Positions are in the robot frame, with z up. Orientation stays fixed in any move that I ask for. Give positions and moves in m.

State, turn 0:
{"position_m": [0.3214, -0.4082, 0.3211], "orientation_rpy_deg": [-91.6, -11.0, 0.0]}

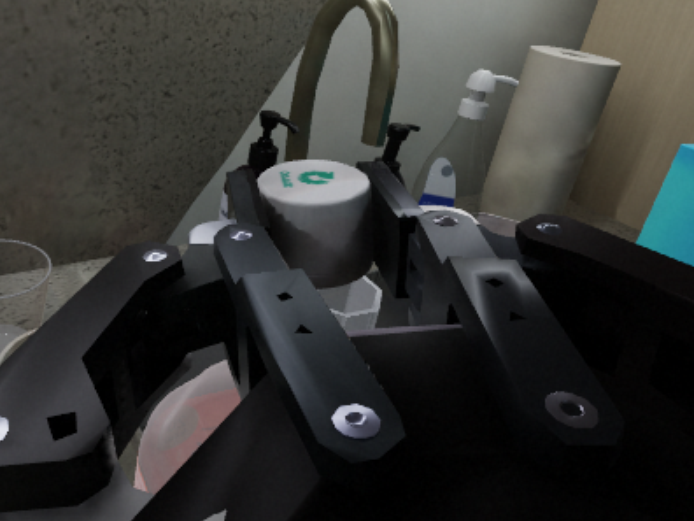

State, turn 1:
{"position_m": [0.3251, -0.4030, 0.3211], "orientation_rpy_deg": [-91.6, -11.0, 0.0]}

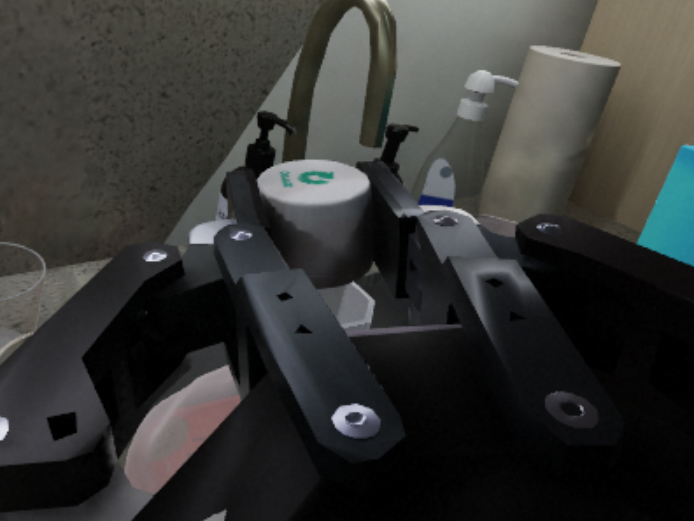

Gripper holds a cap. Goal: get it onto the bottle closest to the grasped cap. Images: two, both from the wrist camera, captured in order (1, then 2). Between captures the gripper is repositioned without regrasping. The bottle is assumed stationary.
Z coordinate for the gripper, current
0.3211
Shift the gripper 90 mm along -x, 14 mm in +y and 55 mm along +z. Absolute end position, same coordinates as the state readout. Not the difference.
[0.2351, -0.3890, 0.3761]
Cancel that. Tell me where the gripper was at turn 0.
[0.3214, -0.4082, 0.3211]
